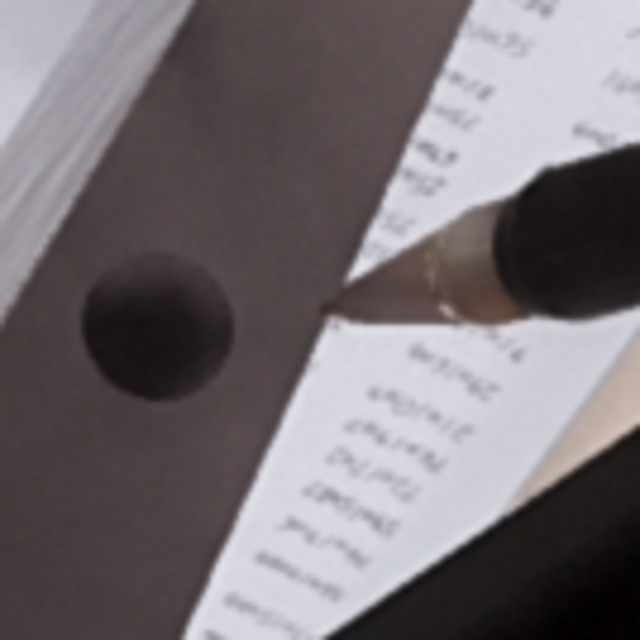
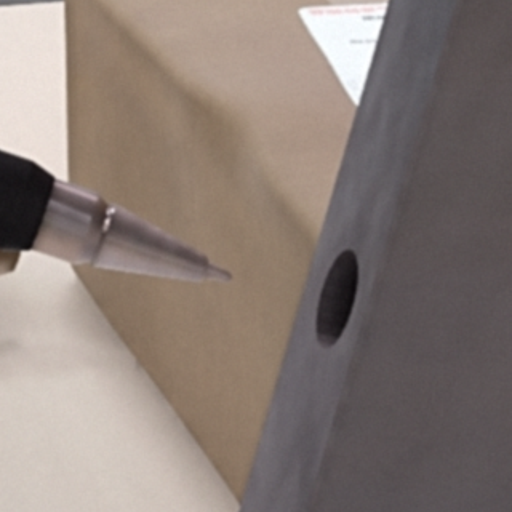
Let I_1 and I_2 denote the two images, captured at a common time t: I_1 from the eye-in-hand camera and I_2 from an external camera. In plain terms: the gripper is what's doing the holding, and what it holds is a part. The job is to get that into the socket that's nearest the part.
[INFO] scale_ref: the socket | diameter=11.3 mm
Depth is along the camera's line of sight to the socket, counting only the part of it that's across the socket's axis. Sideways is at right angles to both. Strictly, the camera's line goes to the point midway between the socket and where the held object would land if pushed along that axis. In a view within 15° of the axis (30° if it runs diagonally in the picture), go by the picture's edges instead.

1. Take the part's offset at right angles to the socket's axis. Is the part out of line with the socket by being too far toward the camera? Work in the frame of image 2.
No

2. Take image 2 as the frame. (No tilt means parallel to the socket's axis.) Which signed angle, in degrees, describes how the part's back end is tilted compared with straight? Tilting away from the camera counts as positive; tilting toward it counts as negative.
+12°

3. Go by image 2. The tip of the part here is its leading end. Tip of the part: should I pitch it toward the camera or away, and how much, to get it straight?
Away, 12°

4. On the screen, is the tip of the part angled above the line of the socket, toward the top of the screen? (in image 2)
No

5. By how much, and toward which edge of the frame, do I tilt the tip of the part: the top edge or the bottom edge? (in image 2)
4° toward the top edge

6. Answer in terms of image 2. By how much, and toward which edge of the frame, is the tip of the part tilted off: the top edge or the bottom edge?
4° toward the bottom edge

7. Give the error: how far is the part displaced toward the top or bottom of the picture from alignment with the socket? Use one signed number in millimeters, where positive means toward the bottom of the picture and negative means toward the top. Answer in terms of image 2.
+0.8 mm

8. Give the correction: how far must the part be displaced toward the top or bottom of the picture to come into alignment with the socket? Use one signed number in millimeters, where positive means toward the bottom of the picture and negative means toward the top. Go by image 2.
-0.8 mm
